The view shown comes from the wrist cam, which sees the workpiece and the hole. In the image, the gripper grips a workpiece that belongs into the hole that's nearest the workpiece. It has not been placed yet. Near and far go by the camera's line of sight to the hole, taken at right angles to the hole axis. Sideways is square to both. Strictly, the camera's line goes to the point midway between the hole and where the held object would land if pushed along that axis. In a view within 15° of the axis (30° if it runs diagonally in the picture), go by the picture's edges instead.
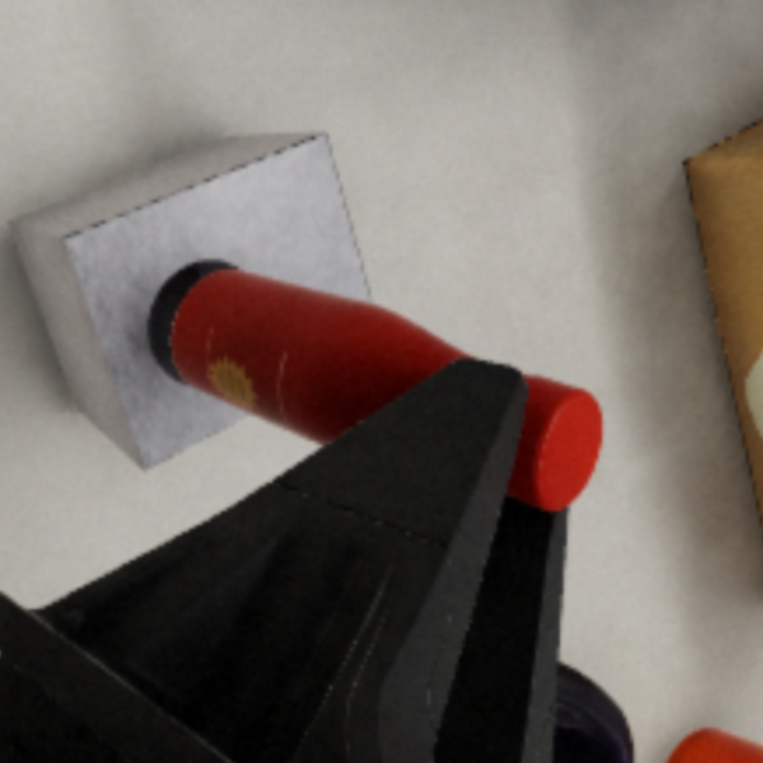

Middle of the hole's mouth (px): (207, 323)
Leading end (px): (217, 329)
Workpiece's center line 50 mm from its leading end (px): (400, 396)
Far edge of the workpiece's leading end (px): (257, 347)
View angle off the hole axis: 28 degrees
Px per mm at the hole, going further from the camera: 3.8
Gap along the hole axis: 0.0092 m
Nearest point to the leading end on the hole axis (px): (226, 331)
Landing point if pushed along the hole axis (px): (199, 322)
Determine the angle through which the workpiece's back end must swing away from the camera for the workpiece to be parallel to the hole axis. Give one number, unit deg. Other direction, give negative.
-14
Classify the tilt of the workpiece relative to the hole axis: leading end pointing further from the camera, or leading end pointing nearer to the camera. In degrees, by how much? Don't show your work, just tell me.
Nearer, 14 degrees
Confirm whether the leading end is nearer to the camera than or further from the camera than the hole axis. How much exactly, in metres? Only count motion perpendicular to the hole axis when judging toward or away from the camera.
Nearer, 0.0023 m
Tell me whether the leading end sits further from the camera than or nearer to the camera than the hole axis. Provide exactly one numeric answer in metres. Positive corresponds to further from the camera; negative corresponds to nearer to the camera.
-0.0023
